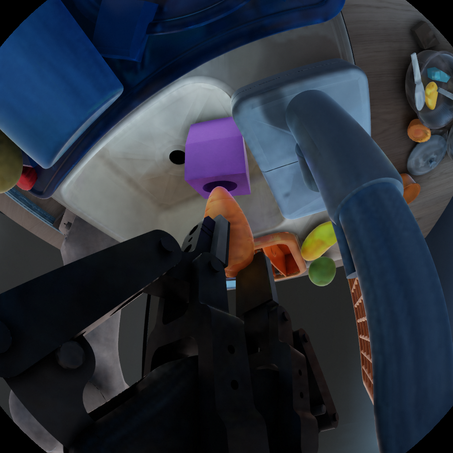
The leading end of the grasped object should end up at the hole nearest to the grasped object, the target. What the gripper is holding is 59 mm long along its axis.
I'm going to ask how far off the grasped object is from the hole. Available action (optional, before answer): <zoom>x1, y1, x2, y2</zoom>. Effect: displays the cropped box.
<zoom>140, 150, 320, 330</zoom>
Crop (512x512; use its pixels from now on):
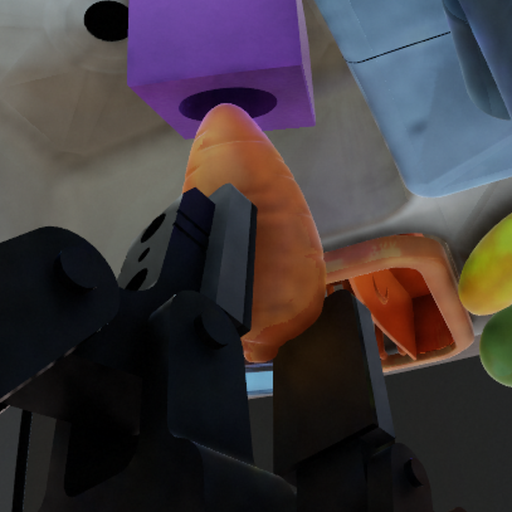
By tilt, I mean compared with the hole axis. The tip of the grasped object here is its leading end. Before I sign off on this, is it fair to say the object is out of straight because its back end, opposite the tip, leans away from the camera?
No
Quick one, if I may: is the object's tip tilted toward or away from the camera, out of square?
Away
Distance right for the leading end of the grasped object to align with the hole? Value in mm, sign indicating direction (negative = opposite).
1
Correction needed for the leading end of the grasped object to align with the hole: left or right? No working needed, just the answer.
right
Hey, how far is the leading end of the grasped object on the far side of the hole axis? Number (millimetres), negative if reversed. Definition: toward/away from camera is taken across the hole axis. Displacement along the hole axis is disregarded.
-18
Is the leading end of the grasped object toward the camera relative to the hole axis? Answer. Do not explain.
yes
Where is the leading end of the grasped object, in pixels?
(225, 106)
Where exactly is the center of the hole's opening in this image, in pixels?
(228, 106)
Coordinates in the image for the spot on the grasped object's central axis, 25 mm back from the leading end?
(241, 207)
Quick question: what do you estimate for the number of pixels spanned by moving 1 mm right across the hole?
3.7
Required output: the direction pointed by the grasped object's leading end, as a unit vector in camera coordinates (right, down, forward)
[-0.15, -0.95, 0.27]
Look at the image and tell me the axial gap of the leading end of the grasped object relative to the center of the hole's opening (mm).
6
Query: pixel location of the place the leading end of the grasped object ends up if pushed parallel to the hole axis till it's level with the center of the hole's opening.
(224, 81)
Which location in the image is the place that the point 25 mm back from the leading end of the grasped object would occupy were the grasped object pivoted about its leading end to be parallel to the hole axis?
(230, 211)
